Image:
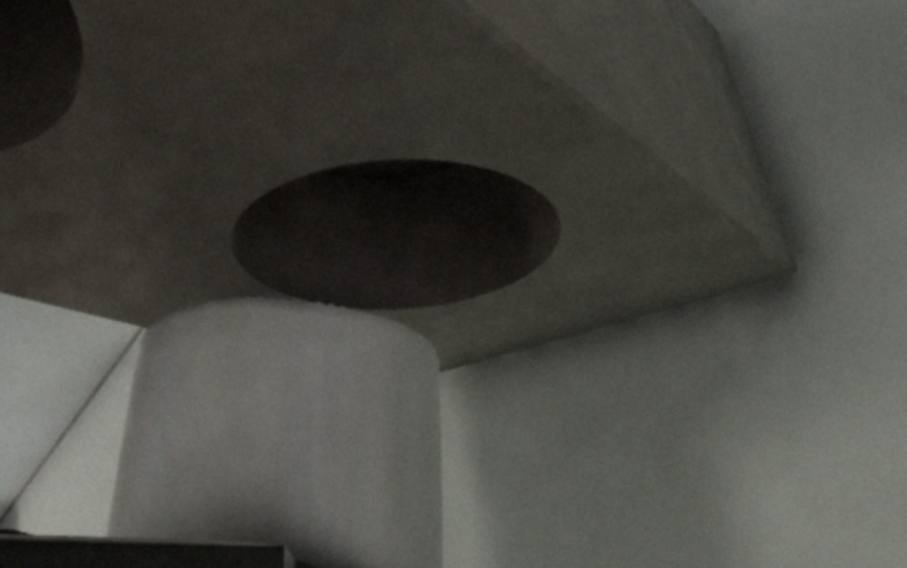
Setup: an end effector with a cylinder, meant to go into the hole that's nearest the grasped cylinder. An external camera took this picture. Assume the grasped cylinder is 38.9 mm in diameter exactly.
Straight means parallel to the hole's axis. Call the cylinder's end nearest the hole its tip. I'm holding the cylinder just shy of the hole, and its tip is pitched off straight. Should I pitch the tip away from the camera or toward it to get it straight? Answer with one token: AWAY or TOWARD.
AWAY

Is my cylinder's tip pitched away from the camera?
No.

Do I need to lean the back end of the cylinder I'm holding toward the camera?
Yes.

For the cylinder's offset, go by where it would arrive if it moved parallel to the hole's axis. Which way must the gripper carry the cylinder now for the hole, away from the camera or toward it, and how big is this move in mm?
Toward the camera, 10.3 mm.

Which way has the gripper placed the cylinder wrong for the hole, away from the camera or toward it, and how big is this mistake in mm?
Away from the camera, 10.3 mm.

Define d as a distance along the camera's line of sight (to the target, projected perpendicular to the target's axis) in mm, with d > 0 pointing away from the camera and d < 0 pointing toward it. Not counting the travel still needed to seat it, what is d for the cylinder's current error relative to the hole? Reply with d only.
10.3

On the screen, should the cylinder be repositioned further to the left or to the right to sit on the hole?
It should be repositioned further to the right.

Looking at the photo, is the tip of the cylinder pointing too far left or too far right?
It's pointing too far right.

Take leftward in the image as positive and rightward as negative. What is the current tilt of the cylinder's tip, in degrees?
-3°
